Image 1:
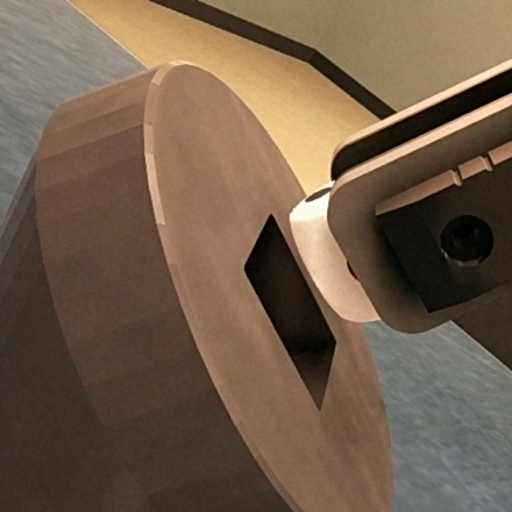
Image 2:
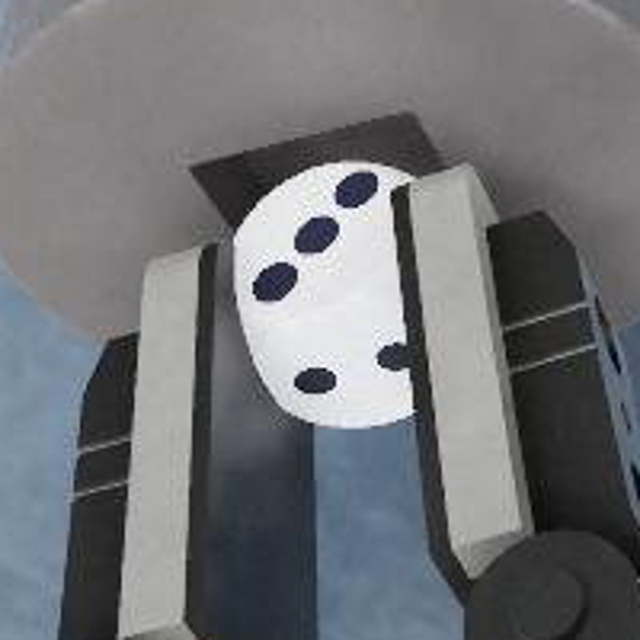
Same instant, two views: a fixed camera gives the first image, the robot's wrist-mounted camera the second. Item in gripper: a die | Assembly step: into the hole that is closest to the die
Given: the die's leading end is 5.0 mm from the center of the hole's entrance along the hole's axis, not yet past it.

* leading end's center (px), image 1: (318, 267)
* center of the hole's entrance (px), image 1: (294, 309)
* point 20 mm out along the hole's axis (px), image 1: (428, 262)
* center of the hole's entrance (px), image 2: (343, 209)
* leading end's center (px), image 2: (349, 223)
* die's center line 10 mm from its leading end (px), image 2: (353, 309)
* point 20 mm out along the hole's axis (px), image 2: (338, 394)
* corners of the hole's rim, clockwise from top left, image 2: (185, 166), (412, 109), (494, 249), (282, 297)
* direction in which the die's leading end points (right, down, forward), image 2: [-0.05, -0.61, 0.79]
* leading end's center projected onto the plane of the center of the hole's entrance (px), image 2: (351, 179)
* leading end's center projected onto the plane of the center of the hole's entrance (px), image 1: (284, 278)
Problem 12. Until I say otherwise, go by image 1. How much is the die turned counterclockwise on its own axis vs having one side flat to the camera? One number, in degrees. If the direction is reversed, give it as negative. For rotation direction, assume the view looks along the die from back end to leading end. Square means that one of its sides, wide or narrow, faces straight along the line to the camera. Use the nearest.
16
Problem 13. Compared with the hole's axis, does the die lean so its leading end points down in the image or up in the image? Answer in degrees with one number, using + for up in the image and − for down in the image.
-6
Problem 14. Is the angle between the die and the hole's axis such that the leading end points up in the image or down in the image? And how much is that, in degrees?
6° down
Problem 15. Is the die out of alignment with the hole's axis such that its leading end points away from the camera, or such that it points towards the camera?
towards
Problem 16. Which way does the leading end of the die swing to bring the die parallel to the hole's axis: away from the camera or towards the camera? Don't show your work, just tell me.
away
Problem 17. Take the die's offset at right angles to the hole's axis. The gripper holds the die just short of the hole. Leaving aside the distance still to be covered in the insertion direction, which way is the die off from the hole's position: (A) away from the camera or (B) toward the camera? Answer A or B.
A
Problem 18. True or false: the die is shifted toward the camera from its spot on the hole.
False
